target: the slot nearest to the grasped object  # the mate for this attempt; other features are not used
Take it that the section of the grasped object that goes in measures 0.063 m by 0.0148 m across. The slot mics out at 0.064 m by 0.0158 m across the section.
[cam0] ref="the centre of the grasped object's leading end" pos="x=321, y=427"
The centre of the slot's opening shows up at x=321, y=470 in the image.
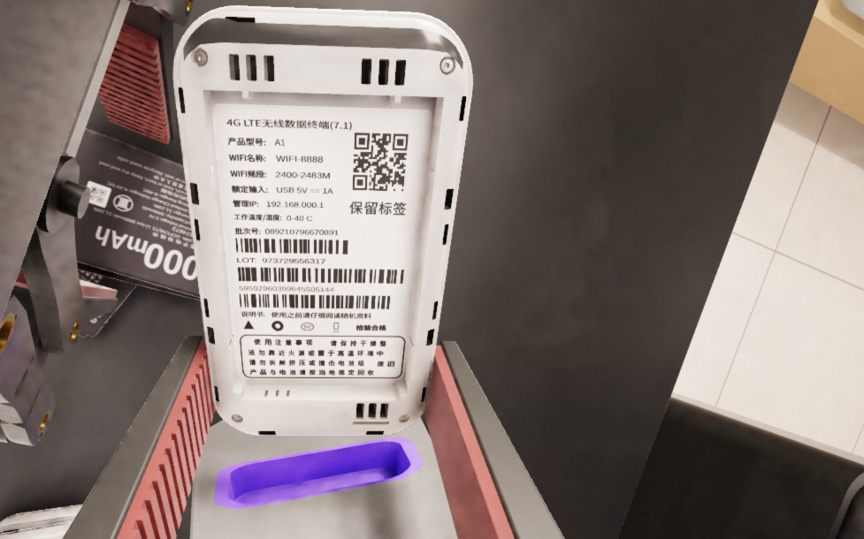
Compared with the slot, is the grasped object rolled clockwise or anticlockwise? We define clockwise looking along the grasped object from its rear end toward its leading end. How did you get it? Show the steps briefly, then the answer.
Across its leading end, its midline runs from x=246, y=427 to x=395, y=427
Matched to the slot, that would run from x=245, y=437 to x=392, y=417
So it's rolled about 11° clockwise
Final answer: Clockwise
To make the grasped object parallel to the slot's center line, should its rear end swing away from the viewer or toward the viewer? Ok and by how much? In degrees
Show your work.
If it were straight, the grasped object would be seen about 41° from end-on
It's seen about 49° from end-on
Its rear end leans 49 - 41 = 8° away from the viewer, so its leading end points toward the viewer
Final answer: Toward, 8°
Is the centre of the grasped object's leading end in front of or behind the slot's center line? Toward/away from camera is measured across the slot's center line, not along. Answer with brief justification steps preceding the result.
Leading end at x=321, y=427, slot at x=321, y=470
Gap along the axis ≈ 25.7 mm
Pushed straight in, it lands at x=321, y=477
Its miss has a component of 6.9 px toward the viewer
Scale that way ≈ 2.49 px/mm
Offset = 6.9 / 2.49 = 2.8 mm
Final answer: In front
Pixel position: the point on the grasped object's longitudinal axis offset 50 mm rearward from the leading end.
x=322, y=280
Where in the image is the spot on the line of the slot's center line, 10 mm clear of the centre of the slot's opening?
x=321, y=452
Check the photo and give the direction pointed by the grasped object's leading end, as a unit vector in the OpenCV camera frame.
[-0.03, 0.90, 0.45]
